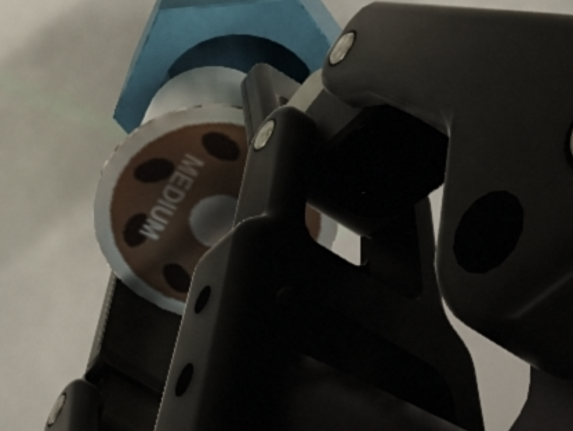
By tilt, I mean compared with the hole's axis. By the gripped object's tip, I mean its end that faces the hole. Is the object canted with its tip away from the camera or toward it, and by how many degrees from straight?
Tip away from the camera, 7°
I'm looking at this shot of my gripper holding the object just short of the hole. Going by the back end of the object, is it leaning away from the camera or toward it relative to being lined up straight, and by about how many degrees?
Toward the camera, 7°
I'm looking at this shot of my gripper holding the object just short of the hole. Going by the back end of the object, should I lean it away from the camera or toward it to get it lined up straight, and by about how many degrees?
Away from the camera, 7°
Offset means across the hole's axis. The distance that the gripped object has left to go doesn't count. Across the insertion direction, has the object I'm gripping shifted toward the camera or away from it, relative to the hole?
It has shifted away from the camera.
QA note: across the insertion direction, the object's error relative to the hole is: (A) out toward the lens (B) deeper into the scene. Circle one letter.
B
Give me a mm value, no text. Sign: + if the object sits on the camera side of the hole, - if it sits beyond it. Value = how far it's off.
-4.1
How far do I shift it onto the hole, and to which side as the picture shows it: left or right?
6.9 mm to the right
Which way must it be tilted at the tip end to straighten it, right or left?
right
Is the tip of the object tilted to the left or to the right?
The tip is tilted to the left.
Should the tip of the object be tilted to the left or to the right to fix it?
The tip should be tilted to the right.
